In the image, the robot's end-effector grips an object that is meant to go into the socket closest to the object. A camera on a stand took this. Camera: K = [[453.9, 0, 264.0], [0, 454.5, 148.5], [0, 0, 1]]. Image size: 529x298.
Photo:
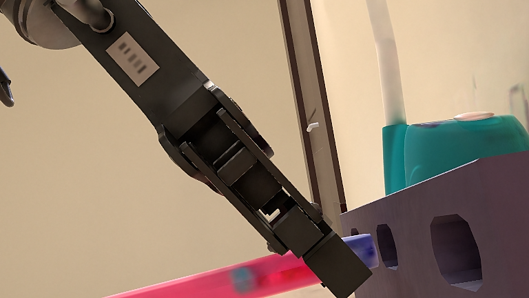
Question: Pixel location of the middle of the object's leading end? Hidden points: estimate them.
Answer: (370, 249)

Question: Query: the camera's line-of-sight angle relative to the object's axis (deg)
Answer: 80.3 degrees

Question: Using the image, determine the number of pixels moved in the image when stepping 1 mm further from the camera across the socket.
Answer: 0.6

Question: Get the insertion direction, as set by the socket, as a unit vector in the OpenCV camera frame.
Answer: [0.99, -0.16, 0.00]

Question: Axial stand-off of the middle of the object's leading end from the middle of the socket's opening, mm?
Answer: 7 mm

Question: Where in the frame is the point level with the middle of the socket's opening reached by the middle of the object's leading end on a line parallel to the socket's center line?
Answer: (387, 246)

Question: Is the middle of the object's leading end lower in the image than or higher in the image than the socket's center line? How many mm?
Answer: 0 mm

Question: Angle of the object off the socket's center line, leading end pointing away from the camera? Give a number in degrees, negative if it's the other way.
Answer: -0.9

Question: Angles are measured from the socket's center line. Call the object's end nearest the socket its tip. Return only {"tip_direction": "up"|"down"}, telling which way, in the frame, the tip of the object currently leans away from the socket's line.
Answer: {"tip_direction": "up"}

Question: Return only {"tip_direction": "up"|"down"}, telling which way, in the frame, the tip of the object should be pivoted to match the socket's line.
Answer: {"tip_direction": "down"}
